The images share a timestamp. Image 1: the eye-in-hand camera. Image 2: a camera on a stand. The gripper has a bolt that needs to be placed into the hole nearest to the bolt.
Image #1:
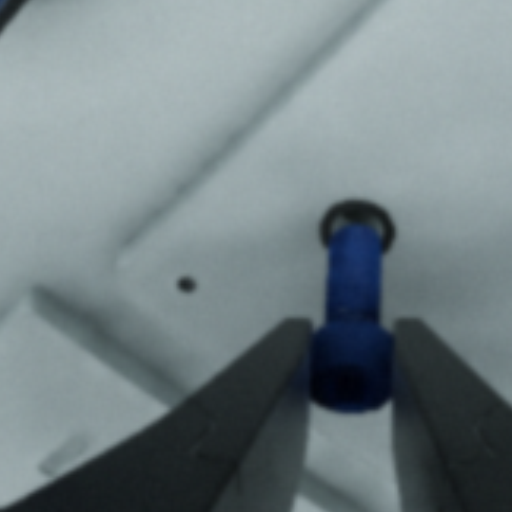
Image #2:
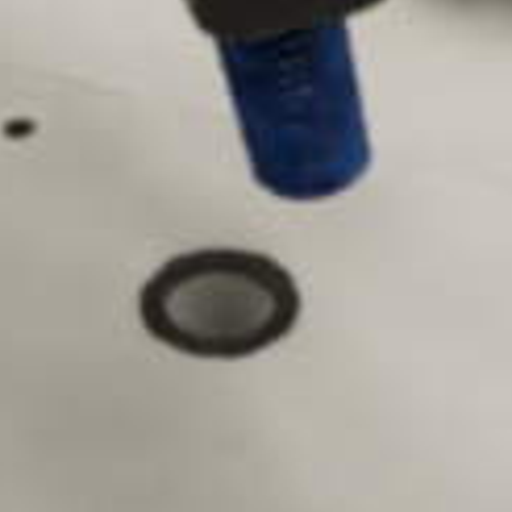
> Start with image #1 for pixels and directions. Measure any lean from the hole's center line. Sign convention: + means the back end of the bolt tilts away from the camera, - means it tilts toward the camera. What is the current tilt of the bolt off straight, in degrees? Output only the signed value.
+15

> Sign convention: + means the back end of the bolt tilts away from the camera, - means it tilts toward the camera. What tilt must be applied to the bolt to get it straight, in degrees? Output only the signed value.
-15

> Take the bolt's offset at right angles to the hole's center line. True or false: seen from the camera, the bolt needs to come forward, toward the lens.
False
